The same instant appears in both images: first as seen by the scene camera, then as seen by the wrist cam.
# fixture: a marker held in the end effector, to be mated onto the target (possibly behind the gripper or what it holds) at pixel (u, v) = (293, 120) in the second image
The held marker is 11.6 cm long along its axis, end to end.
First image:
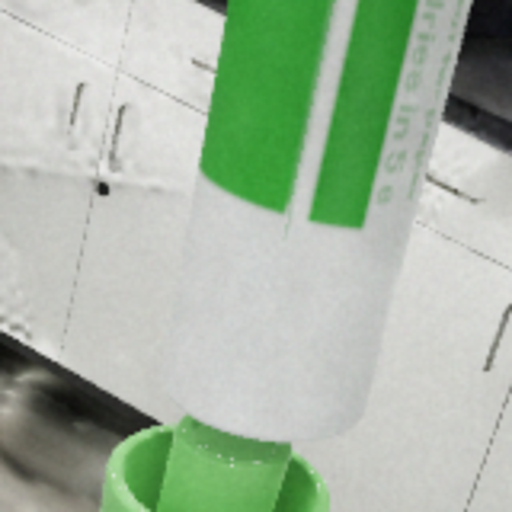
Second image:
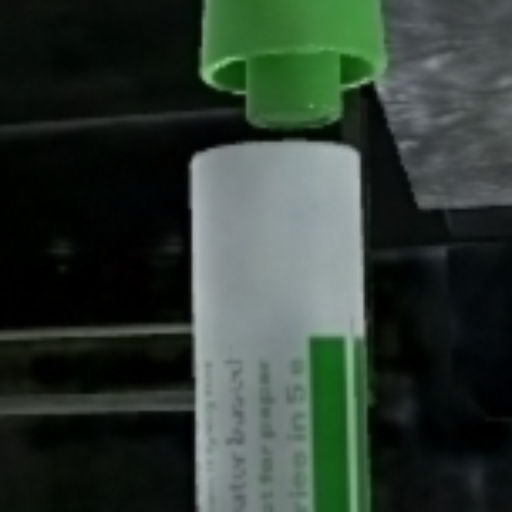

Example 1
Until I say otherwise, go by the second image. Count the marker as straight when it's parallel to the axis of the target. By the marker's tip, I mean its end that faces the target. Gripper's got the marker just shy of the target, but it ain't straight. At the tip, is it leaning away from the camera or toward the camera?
Toward

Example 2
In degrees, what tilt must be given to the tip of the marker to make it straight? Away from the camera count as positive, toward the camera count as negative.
+4°

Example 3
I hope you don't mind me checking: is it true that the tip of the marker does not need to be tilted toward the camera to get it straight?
Yes

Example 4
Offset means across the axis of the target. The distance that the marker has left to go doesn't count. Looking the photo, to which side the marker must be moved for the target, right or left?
Right
